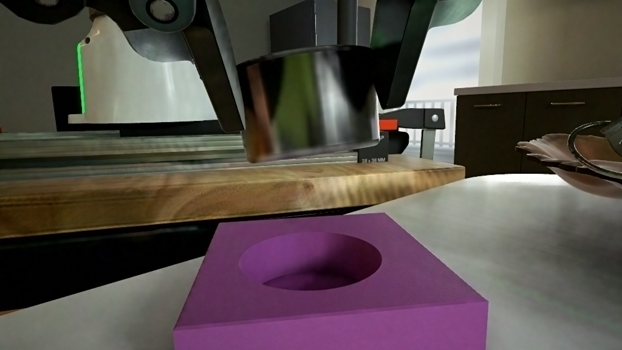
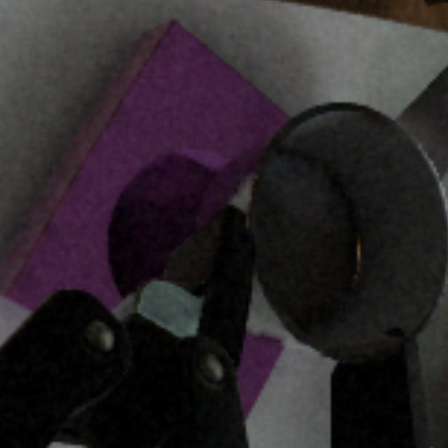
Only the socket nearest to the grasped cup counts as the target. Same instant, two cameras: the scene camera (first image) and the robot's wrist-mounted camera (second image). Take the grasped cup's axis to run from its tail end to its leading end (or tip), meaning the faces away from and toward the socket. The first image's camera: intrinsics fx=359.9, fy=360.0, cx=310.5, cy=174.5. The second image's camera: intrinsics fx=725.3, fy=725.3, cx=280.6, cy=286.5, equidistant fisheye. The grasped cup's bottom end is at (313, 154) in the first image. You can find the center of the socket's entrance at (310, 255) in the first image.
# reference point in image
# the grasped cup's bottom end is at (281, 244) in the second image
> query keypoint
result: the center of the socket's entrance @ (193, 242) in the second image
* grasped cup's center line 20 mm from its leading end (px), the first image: (305, 99)
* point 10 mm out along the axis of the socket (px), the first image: (309, 230)
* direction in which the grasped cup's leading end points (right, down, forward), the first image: [0.14, 0.99, 0.07]
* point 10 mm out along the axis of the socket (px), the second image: (210, 244)
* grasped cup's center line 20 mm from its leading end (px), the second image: (330, 235)
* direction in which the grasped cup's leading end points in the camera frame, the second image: [-0.55, 0.04, 0.84]
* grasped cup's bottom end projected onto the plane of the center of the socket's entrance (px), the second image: (206, 235)
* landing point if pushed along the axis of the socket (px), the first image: (316, 251)
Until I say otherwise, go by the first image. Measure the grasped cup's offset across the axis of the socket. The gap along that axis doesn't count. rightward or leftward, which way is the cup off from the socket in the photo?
rightward
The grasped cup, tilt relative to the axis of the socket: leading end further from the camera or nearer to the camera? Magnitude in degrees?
6 degrees nearer
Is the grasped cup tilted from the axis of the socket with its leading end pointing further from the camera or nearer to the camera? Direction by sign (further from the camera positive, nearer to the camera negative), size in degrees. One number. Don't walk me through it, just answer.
-6
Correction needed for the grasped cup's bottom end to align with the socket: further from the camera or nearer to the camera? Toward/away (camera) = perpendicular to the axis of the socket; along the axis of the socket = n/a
nearer
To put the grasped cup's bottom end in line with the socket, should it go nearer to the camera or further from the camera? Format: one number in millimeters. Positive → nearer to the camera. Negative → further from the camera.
+4
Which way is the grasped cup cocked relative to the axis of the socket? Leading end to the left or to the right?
right
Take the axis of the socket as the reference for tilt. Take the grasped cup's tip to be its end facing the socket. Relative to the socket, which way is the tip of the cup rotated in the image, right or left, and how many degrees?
Right, 7 degrees
